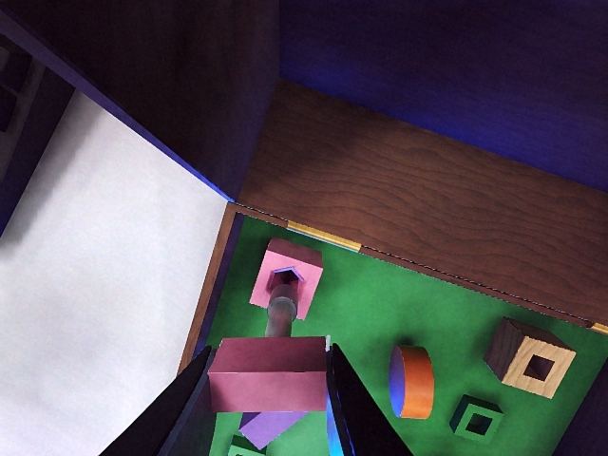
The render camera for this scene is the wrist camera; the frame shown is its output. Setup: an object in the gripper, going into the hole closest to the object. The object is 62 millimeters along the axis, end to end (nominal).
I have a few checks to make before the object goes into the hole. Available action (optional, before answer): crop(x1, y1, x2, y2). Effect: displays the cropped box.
crop(210, 250, 320, 360)
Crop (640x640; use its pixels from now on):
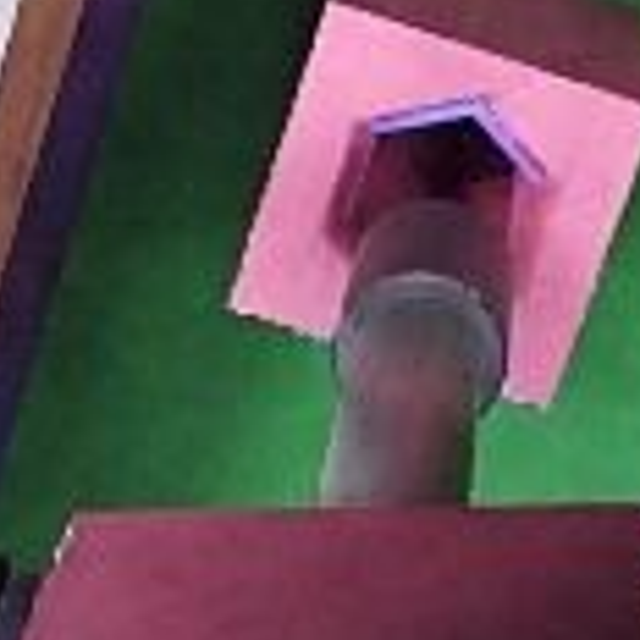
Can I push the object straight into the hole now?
Yes. It's lined up and straight, so slide it straight in.
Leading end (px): (433, 274)
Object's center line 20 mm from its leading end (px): (412, 399)
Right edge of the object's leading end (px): (513, 288)
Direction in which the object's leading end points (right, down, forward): [0.02, -0.21, 0.98]
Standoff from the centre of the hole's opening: 11.9 mm
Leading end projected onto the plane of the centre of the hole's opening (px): (444, 212)
